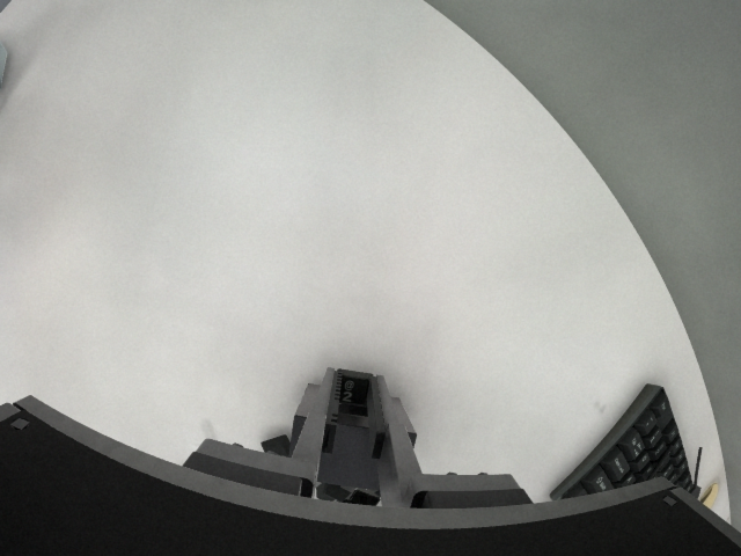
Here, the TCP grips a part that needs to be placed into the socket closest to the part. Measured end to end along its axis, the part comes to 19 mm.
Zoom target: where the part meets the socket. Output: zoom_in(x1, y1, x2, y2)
zoom_in(310, 330, 430, 450)
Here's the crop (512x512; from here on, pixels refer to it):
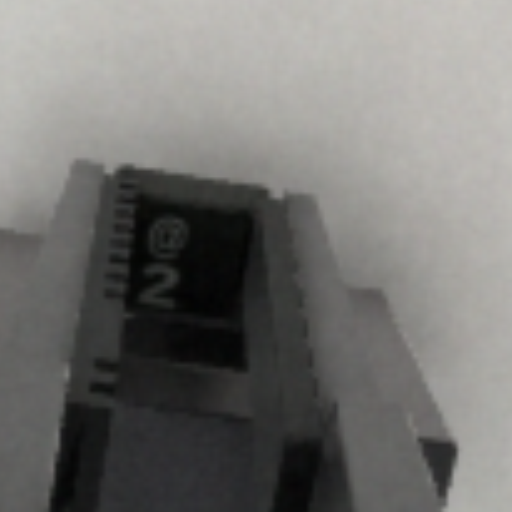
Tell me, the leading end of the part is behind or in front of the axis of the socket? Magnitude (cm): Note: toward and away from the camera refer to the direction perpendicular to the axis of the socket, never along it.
In front, 0.01 cm
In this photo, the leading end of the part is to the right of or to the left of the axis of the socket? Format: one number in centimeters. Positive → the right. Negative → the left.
-0.37
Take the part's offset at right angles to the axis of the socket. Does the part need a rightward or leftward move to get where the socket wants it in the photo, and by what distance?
Rightward, 3.7 mm
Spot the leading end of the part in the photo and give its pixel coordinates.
(169, 325)
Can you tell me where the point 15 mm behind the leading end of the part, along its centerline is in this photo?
(190, 208)
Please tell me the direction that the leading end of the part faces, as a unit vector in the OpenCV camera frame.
[-0.17, 0.99, 0.02]
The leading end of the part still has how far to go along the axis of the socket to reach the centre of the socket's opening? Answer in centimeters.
0.12 cm
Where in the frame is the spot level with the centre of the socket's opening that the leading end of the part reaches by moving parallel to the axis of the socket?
(168, 334)
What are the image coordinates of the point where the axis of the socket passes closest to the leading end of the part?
(200, 330)
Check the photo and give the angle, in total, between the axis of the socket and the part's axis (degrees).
4.0°
